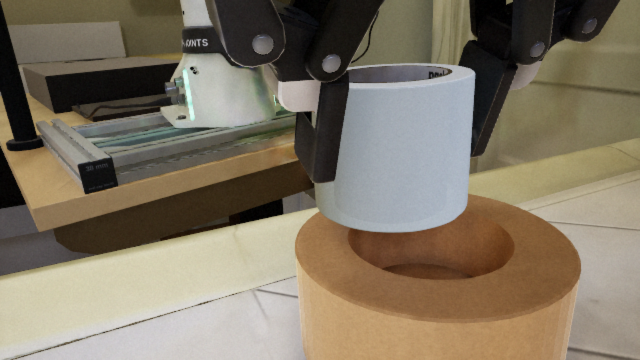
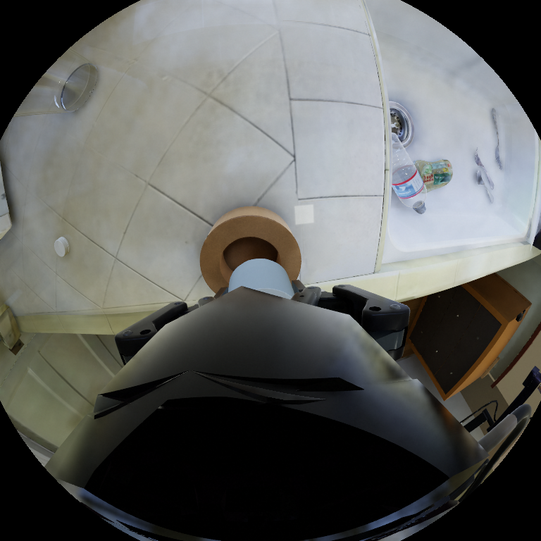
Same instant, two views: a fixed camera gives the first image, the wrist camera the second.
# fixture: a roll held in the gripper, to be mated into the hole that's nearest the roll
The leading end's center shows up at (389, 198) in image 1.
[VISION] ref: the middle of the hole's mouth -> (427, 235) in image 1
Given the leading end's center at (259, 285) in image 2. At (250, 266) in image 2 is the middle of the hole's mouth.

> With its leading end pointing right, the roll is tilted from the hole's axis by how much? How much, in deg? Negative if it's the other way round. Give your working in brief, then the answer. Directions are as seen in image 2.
Leading end at (259, 285)
10 mm back along its center line: (260, 291)
If it were straight, that would be at (259, 291)
The difference has a component of 0.3 px right
At about 1.11 px/mm, that's 0.3 / 1.11 = 0.3 mm
Its back end leans asin(0.3 / 10) = 2° that way, so its leading end points left
Final answer: -2
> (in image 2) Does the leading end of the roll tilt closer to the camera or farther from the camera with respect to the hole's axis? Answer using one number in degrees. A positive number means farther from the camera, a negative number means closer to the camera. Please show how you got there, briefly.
If it were straight, the roll would be seen about 34° from end-on
It's seen about 33° from end-on
Its back end leans 34 - 33 = 1° closer to the camera, so its leading end points farther from the camera
Final answer: +1
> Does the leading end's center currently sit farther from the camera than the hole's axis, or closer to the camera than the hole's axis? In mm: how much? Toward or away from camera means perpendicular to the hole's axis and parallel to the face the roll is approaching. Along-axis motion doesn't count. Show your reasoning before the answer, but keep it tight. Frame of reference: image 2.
Image 2: leading end at (259, 285), hole at (250, 266)
Image 1: leading end at (389, 198), hole at (427, 235)
Let g be the gap along the axis, d the offset away from image 2's camera, and s the offset to the right in image 2
s ≈ 7.7 mm
In image 2 it looks 18.4 mm out along the axis: 0.47 g + 0.88 d - 0.04 s = 18.4
In image 1 it looks 13.2 mm out along the axis: 0.89 g + 0.39 d - 0.23 s = 13.2
Solving: g = 9.8 mm, d = 16.0 mm
Final answer: farther, 16.0 mm
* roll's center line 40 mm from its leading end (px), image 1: (388, 95)
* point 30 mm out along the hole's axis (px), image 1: (430, 157)
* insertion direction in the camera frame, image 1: [0.05, 0.94, 0.33]
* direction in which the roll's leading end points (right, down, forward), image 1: [0.06, 0.93, 0.36]
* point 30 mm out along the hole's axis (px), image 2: (250, 283)
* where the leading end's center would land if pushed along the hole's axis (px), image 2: (259, 280)
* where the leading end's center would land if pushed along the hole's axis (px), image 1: (389, 222)
